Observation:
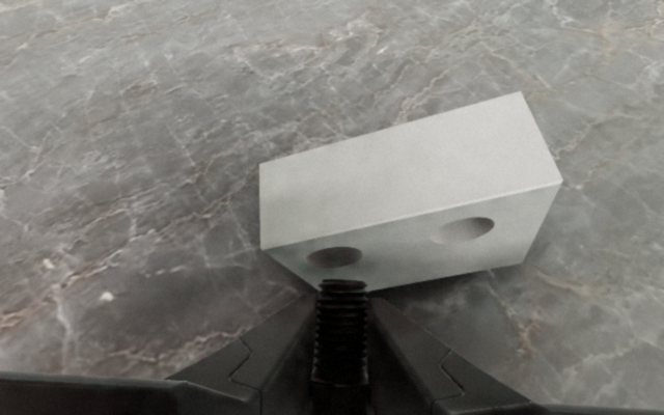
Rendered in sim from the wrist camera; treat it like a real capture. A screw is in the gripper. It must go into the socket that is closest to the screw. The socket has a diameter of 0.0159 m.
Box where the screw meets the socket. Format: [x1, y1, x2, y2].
[220, 185, 450, 415]
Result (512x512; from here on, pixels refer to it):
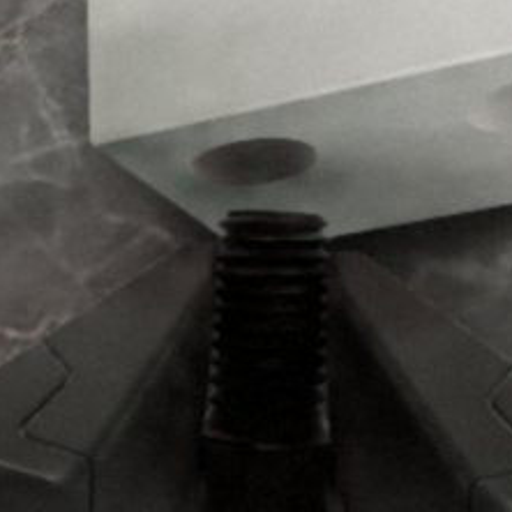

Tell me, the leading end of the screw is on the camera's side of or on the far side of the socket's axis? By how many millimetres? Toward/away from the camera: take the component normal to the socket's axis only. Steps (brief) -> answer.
Leading end at [274, 213], socket at [254, 163]
Gap along the axis ≈ 5.1 mm
Pushed straight in, it lands at [269, 175]
Its miss has a component of 13.5 px away from the camera
Scale that way ≈ 2.74 px/mm
Offset = 13.5 / 2.74 = 4.9 mm
=> far side, 4.9 mm

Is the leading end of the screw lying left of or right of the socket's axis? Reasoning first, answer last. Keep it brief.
Leading end at [274, 213], socket at [254, 163]
Gap along the axis ≈ 5.1 mm
Pushed straight in, it lands at [269, 175]
Its miss has a component of 14.0 px right
Scale that way ≈ 7.99 px/mm
Offset = 14.0 / 7.99 = 1.8 mm
=> right

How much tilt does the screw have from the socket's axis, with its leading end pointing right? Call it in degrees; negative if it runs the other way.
10

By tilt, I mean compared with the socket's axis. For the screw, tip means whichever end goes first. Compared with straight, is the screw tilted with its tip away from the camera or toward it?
It's tilted with its tip toward the camera.

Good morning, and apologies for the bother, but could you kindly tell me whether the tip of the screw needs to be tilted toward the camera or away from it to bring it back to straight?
Away
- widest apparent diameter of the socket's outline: 129 px
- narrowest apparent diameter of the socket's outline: 46 px
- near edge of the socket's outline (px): [250, 139]
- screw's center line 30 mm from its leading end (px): [262, 477]
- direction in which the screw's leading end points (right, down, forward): [0.05, -0.97, 0.26]
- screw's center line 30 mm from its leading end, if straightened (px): [307, 484]
